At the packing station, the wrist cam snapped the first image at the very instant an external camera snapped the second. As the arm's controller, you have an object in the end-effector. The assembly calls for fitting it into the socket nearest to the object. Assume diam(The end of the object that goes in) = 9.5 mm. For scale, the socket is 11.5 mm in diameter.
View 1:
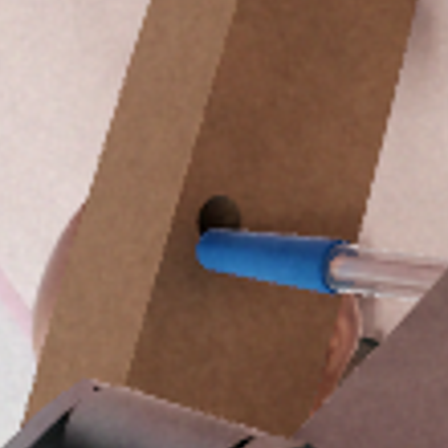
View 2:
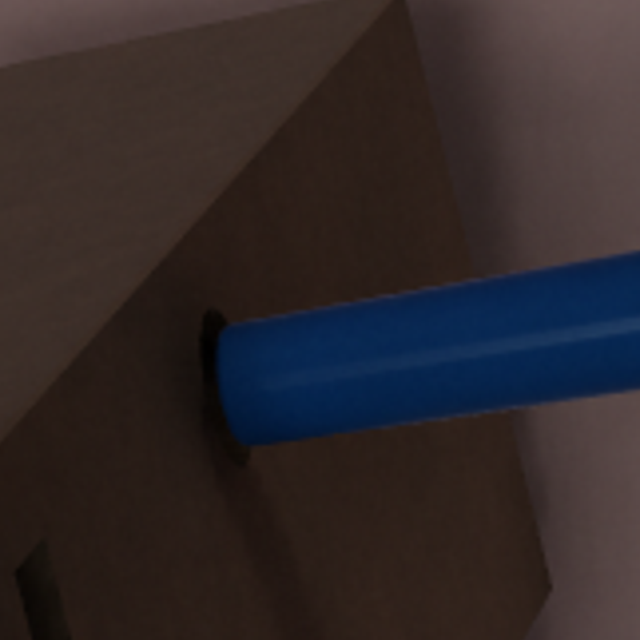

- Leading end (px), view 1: [211, 249]
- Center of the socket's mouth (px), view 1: [219, 221]
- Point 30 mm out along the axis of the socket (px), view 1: [305, 229]
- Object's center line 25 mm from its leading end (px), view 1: [284, 259]
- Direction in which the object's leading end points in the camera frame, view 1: [-0.56, -0.04, 0.83]
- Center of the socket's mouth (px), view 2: [226, 387]
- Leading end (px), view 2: [229, 387]
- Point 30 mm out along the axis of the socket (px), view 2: [632, 308]
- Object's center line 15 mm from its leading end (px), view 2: [436, 353]
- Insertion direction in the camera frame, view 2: [-0.96, 0.18, 0.23]
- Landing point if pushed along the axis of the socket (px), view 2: [201, 392]
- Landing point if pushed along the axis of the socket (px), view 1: [206, 248]
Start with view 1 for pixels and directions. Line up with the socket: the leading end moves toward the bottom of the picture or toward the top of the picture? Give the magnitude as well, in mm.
6 mm up
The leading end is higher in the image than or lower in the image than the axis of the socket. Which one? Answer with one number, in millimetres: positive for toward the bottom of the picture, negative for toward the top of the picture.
6
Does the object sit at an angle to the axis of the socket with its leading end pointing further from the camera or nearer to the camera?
Nearer
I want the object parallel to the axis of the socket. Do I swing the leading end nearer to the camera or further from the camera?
Further
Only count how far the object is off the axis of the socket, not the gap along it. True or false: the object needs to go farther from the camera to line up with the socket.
True
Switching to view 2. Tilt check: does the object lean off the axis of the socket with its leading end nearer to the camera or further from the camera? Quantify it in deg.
1° nearer
